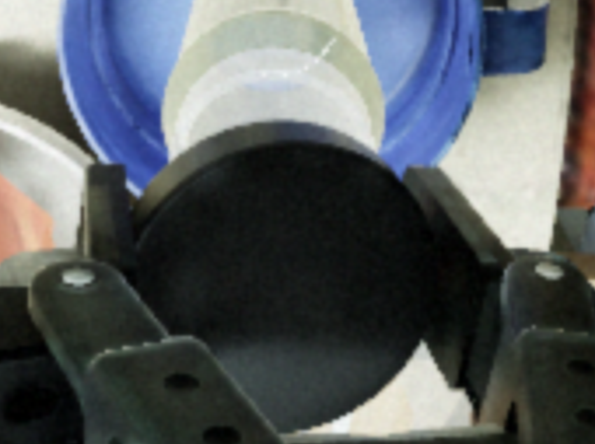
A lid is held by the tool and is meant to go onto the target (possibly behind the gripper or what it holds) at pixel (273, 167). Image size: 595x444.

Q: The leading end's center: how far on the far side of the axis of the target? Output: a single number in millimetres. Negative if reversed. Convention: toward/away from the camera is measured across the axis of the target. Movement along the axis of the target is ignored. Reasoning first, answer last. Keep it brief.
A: Leading end at (271, 269), target at (273, 167)
Gap along the axis ≈ 37.3 mm
Pushed straight on, it lands at (273, 169)
Its miss has a component of 2.0 px away from the camera
Scale that way ≈ 4.7 px/mm
Offset = 2.0 / 4.7 = 0.4 mm
Answer: 0.4
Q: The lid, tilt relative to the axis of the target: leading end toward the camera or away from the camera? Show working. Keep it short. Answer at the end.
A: Leading end at (271, 269)
10 mm back along its center line: (282, 297)
If it were straight, that would be at (269, 303)
The difference has a component of 5.4 px toward the camera
At about 5.57 px/mm, that's 5.4 / 5.57 = 1.0 mm
Its back end leans asin(1.0 / 10) = 6° that way, so its leading end points away from the camera
Answer: Away
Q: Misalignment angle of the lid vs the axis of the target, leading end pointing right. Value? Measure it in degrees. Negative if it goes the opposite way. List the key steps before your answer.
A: Leading end at (271, 269)
10 mm back along its center line: (282, 297)
If it were straight, that would be at (269, 303)
The difference has a component of 12.4 px right
At about 6.59 px/mm, that's 12.4 / 6.59 = 1.9 mm
Its back end leans asin(1.9 / 10) = 11° that way, so its leading end points left
Answer: -11
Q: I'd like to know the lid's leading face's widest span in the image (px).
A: 310 px
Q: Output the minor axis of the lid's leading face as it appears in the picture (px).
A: 274 px
